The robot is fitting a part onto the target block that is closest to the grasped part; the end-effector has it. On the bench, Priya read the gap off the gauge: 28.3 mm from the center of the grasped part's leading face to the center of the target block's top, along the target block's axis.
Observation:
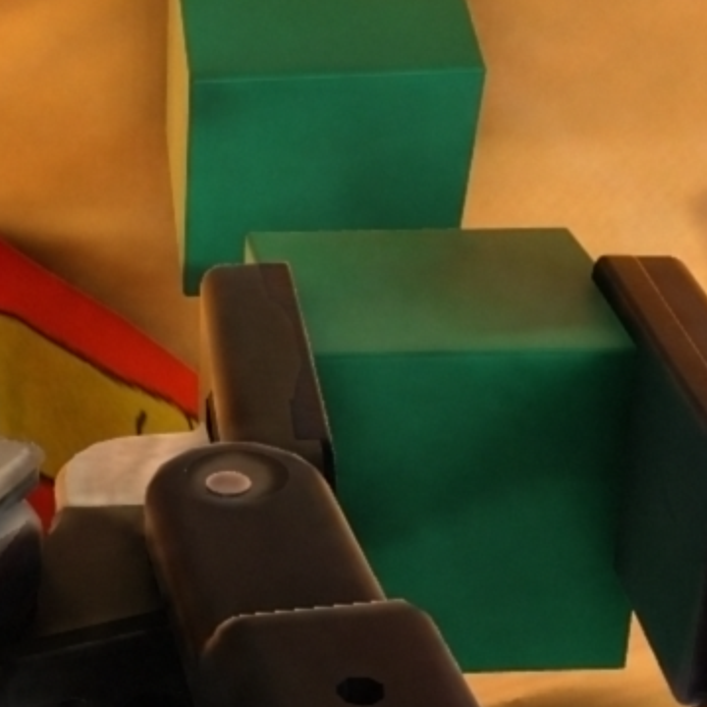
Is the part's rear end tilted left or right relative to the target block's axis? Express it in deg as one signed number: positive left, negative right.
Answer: -5
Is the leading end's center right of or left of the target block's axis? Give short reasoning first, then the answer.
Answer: Leading end at x=397, y=377, target block at x=327, y=190
Gap along the axis ≈ 28.3 mm
Pushed straight on, it lands at x=357, y=182
Its miss has a component of 31.0 px right
Scale that way ≈ 9.87 px/mm
Offset = 31.0 / 9.87 = 3.1 mm
So: Right
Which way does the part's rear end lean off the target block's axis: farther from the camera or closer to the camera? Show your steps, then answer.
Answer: Leading end at x=397, y=377
20 mm back along its center line: x=440, y=471
If it were straight, that would be at x=430, y=542
The difference has a component of 54.6 px closer to the camera
At about 7.56 px/mm, that's 54.6 / 7.56 = 7.2 mm
Its rear end leans asin(7.2 / 20) = 21° that way, so its leading end points farther from the camera
So: Closer
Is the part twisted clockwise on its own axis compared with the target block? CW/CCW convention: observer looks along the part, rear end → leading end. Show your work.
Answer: Across its leading end, its midline runs from x=240, y=380 to x=553, y=374
Matched to the target block, that would run from x=240, y=384 to x=554, y=370
So it's rolled about 2° clockwise
So: Yes
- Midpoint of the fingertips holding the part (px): x=434, y=351
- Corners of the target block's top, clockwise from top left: x=187, y=78, x=490, y=67, x=453, y=290, x=181, y=301
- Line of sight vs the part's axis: 26°
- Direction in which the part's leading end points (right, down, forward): [-0.03, -0.43, 0.90]
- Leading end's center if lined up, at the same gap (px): x=364, y=386
